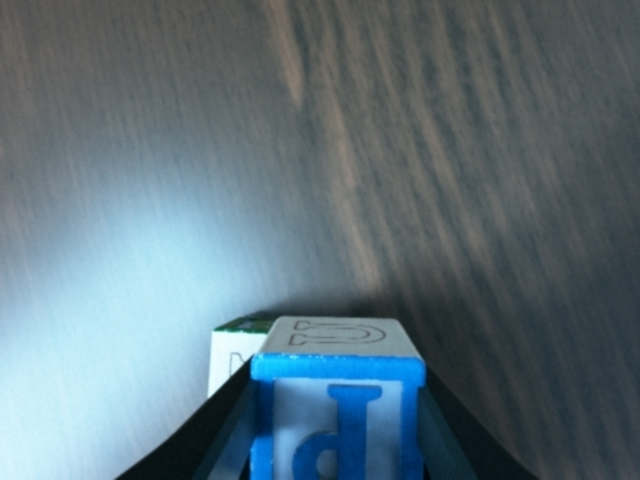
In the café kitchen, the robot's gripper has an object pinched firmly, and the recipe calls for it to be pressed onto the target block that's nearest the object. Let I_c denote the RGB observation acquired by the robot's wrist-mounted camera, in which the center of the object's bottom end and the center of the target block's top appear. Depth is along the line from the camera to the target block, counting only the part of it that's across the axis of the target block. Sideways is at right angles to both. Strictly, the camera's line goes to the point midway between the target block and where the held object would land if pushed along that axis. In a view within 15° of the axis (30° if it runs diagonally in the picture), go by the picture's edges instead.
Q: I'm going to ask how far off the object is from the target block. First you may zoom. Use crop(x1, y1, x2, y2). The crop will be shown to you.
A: crop(130, 100, 510, 480)
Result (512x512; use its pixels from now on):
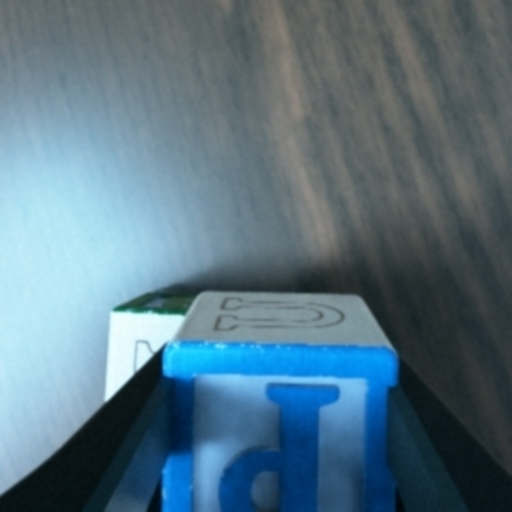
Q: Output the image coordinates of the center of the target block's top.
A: [179, 389]
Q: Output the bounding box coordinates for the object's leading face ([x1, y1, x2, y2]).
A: [195, 289, 364, 458]
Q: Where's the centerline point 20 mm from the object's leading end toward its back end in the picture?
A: [278, 424]
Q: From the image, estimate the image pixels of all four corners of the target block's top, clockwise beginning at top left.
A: [109, 307], [258, 314], [252, 474], [99, 464]
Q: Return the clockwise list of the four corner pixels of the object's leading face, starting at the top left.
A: [196, 289], [364, 293], [360, 458], [195, 452]
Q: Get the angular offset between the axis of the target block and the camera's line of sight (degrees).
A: 18.4
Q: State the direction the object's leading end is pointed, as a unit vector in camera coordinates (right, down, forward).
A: [0.04, -0.04, 1.00]
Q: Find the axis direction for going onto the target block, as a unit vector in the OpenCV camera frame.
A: [0.05, 0.08, 1.00]
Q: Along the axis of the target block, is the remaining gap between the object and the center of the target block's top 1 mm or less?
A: no
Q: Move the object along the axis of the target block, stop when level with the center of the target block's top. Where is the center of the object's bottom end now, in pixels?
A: [278, 364]
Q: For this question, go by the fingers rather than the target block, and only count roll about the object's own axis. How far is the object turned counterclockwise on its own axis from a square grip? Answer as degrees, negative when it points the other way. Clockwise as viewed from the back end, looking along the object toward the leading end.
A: 0.8
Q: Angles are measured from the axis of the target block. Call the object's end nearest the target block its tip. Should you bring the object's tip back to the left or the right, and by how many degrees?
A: The right, 2.5°
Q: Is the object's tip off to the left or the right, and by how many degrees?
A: The left, 2.5°
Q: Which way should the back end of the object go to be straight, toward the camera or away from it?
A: Toward the camera, by 6.1°.
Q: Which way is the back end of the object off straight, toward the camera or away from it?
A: Away from the camera, by 6.1°.
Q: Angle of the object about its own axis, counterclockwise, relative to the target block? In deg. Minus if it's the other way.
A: 1.5
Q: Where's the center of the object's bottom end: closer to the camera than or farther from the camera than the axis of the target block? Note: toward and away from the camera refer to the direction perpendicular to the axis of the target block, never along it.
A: closer
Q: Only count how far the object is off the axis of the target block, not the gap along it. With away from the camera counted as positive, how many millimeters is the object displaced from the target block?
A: -11.5 mm
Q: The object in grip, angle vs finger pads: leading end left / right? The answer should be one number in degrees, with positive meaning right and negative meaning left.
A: -0.3
